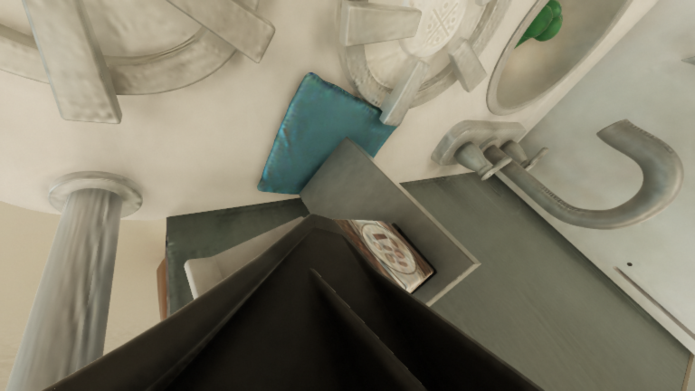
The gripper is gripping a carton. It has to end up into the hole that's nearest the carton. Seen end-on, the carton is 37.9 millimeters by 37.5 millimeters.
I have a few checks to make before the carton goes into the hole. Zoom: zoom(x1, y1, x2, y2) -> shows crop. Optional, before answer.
zoom(310, 200, 490, 380)
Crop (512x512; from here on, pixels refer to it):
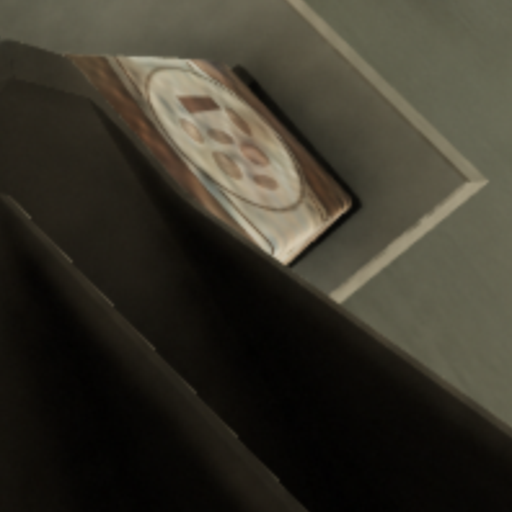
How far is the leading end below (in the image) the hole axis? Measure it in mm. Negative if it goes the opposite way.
-0.2
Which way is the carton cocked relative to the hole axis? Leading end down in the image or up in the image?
up
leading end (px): [220, 187]
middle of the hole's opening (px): [233, 187]
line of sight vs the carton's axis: 26°
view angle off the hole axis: 25°
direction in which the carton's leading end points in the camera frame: [0.56, 0.11, 0.82]
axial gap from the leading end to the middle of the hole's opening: 6.5 mm
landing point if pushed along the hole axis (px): [234, 186]
